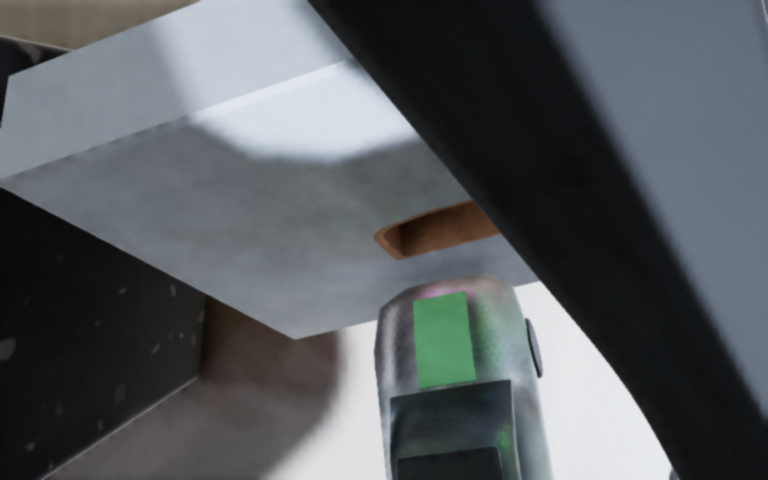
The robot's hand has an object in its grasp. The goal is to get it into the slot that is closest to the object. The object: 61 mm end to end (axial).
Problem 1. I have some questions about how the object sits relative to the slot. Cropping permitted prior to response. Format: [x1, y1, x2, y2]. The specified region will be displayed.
[230, 20, 690, 480]
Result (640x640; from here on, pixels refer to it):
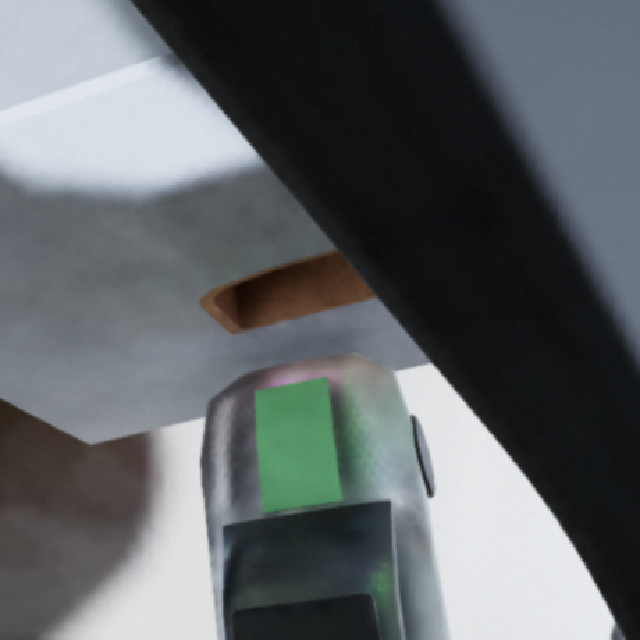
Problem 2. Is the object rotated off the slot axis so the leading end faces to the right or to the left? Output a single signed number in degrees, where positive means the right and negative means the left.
3
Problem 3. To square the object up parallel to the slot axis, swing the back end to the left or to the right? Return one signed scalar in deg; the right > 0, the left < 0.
3
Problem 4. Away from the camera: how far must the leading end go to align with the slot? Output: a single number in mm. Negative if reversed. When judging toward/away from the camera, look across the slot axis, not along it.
-10.8
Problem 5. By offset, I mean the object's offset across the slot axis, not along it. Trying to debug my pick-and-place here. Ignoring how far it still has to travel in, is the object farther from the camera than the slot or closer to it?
Farther
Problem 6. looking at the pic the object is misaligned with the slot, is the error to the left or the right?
to the left
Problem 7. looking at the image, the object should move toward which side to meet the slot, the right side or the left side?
the right side
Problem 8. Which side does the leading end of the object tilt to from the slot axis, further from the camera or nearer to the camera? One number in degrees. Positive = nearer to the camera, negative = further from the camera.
-2
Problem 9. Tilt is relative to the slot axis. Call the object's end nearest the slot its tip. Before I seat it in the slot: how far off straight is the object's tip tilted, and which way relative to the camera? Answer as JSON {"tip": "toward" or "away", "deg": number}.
{"tip": "away", "deg": 2}
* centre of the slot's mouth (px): (334, 281)
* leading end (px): (298, 366)
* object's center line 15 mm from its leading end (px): (315, 493)
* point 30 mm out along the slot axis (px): (399, 568)
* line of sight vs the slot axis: 65°
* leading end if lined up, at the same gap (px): (343, 321)
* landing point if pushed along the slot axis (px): (291, 330)
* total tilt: 4°
